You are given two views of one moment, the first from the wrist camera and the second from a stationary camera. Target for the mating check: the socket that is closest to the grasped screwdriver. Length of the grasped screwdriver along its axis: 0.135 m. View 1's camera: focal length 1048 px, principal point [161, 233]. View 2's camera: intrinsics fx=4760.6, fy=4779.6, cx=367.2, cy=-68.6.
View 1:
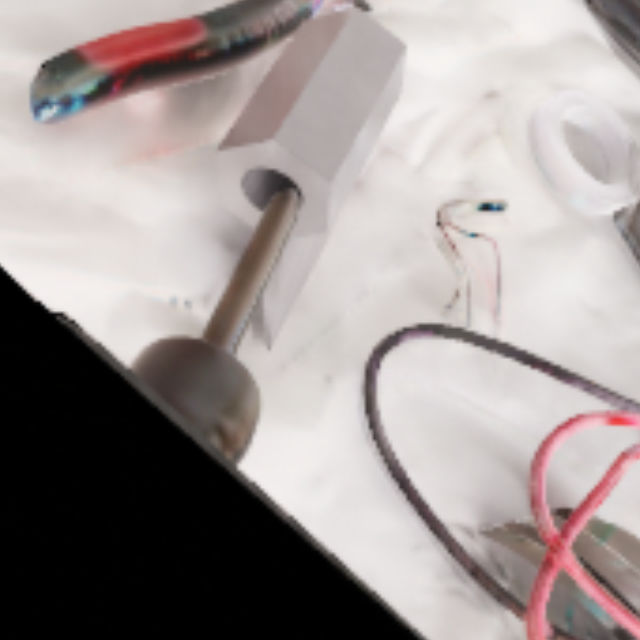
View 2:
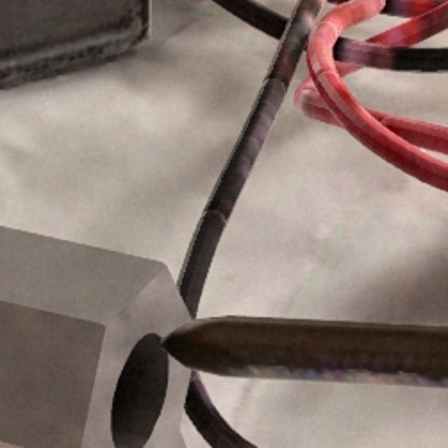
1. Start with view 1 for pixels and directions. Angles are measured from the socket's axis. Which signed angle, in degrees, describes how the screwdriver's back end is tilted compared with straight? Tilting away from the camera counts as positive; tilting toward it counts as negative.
-9°

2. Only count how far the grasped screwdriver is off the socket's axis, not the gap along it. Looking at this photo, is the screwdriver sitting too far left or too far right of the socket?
It's sitting too far right.

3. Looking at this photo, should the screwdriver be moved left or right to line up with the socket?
It should be moved left.

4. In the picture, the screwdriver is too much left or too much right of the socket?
Too much right

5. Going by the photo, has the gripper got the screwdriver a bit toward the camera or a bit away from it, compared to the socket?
A bit toward the camera, 4.6 mm.

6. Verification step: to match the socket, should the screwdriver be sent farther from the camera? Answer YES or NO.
YES
